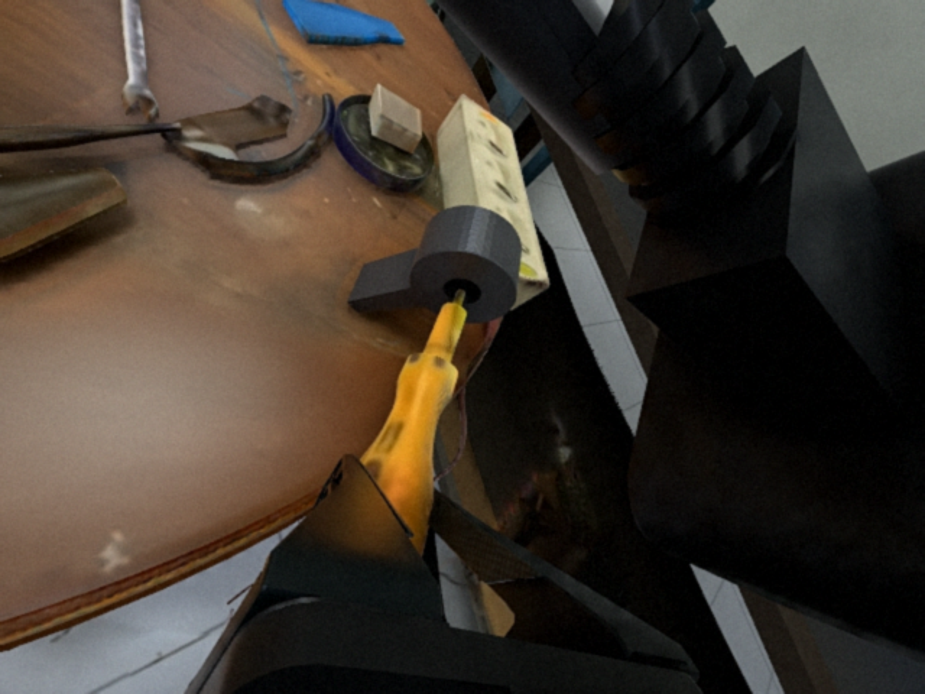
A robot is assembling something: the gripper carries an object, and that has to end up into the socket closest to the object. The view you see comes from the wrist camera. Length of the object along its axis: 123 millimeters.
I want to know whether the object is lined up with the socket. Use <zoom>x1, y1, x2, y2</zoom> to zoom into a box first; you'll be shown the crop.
<zoom>360, 220, 510, 370</zoom>
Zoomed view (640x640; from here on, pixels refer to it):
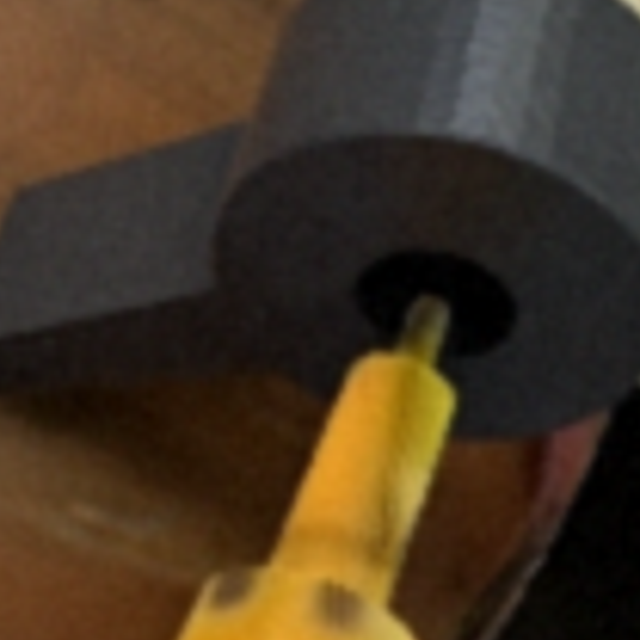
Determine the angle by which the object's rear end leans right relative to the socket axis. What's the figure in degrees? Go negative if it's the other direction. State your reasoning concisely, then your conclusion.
Leading end at (431, 310)
30 mm back along its center line: (347, 540)
If it were straight, that would be at (378, 547)
The difference has a component of 31.3 px left
At about 10.42 px/mm, that's 31.3 / 10.42 = 3.0 mm
Its rear end leans asin(3.0 / 30) = 6° that way, so its leading end points right
Answer: -6
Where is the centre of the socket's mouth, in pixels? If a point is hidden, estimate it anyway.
(435, 306)
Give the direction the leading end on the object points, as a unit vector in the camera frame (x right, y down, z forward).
[0.27, -0.82, 0.51]
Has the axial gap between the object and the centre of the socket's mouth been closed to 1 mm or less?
Yes
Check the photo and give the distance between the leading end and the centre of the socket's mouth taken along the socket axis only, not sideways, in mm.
0.6
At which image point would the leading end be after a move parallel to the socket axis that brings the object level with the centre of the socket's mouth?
(432, 305)
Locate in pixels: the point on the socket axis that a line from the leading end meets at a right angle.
(434, 311)
